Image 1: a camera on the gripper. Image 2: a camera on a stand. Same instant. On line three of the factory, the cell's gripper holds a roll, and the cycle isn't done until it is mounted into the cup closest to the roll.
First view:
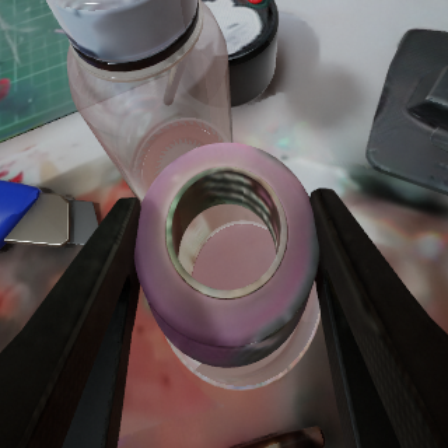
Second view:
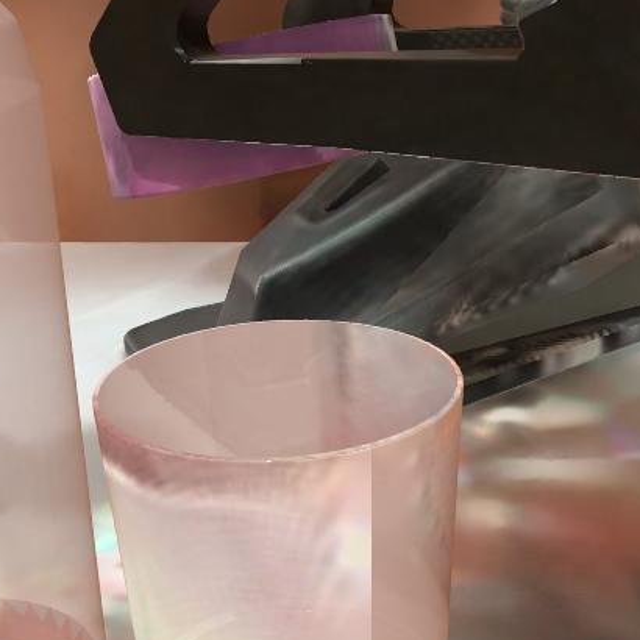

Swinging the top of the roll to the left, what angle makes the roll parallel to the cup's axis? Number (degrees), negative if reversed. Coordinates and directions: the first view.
3
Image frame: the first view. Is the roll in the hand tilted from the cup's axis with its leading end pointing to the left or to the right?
left
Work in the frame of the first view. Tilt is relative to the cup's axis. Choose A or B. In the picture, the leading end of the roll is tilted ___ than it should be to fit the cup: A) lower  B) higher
A
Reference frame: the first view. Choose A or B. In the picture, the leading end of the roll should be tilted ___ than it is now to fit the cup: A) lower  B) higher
B
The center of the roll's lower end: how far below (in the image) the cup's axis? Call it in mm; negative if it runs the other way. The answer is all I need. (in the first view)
1
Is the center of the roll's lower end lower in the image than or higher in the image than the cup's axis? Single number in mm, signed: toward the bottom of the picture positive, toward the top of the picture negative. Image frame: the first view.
1
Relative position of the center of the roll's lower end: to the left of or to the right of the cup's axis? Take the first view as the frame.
left
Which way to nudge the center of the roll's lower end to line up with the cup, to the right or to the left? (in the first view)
right
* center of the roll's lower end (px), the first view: [227, 254]
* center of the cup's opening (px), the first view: [237, 268]
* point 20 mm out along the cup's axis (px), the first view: [233, 259]
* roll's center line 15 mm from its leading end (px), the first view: [226, 227]
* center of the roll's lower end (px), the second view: [262, 168]
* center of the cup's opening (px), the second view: [276, 381]
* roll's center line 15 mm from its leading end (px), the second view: [241, 61]
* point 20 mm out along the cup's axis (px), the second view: [268, 252]
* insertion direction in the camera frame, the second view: [0.07, 0.94, 0.32]
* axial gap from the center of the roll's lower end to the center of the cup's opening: 33 mm
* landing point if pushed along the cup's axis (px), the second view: [275, 383]
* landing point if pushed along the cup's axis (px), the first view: [234, 270]
